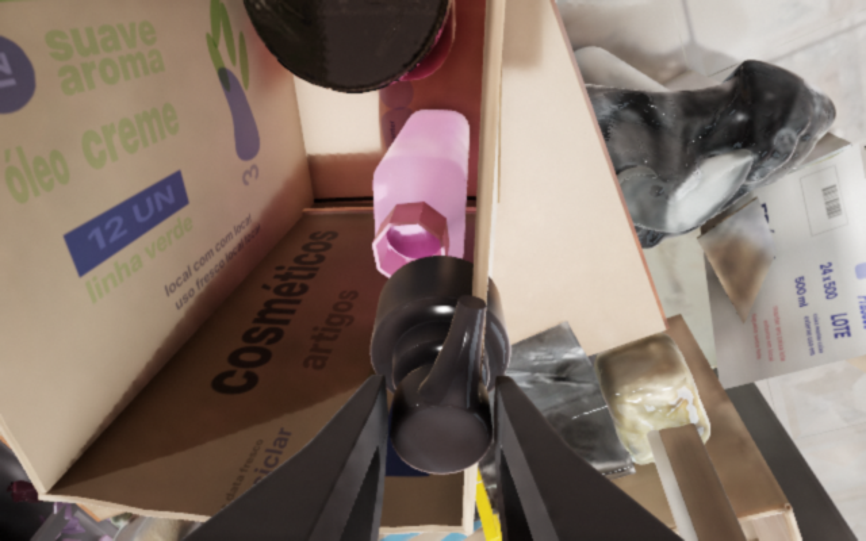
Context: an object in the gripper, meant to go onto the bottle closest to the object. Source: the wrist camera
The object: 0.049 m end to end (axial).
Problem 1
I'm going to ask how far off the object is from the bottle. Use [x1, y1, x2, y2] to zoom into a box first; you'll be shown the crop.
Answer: [290, 101, 730, 541]
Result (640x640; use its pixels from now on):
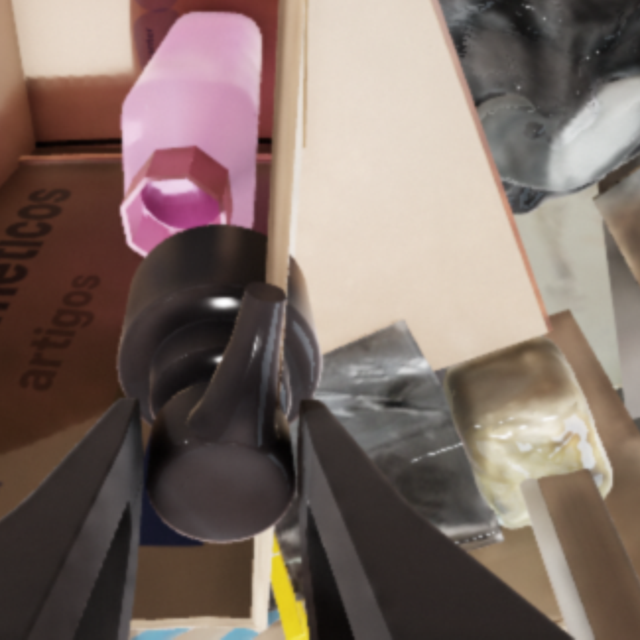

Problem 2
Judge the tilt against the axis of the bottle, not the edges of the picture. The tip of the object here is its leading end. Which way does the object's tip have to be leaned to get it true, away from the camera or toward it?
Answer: Toward

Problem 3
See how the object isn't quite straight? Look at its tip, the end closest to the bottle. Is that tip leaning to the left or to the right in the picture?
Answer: Left

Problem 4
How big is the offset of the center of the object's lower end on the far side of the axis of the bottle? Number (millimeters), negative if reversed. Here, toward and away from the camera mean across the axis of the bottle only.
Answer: -13.8

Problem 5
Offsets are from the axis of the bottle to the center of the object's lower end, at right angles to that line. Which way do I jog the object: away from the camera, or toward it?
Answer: away

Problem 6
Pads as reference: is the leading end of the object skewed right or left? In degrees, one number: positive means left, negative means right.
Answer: +1.1

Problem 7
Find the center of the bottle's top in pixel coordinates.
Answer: [174, 223]

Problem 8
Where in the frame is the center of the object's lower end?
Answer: [218, 304]

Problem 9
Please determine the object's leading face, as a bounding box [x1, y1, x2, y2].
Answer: [129, 224, 308, 376]

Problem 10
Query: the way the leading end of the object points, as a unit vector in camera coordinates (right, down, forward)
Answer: [0.00, -0.47, 0.88]

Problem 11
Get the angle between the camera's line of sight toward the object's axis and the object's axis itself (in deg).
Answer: 32.4°

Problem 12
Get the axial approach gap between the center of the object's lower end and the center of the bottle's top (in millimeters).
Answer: 54.1 mm

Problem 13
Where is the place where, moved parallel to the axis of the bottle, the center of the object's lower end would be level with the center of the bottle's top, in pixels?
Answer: [234, 188]
